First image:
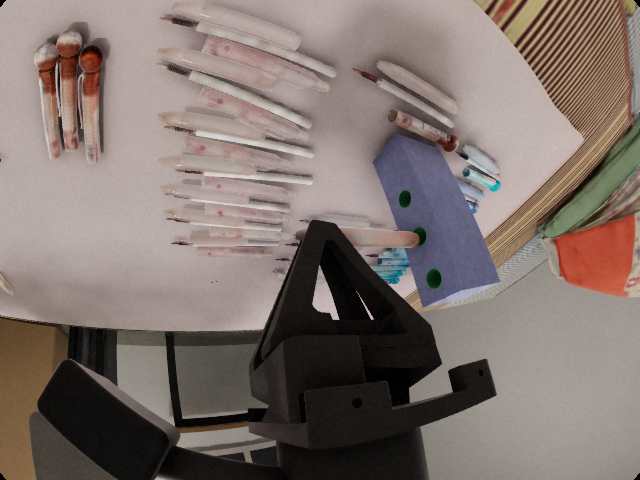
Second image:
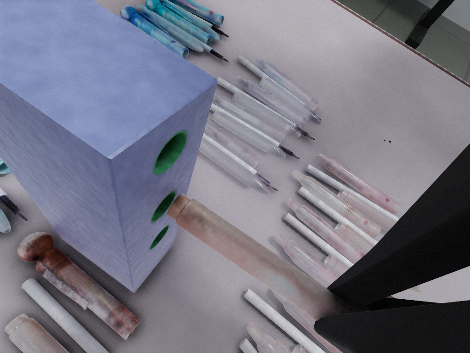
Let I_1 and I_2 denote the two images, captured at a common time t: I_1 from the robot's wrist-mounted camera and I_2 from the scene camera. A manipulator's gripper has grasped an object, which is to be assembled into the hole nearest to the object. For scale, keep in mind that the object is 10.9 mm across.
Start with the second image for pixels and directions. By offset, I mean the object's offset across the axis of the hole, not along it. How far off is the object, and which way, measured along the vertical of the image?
2.9 mm toward the top
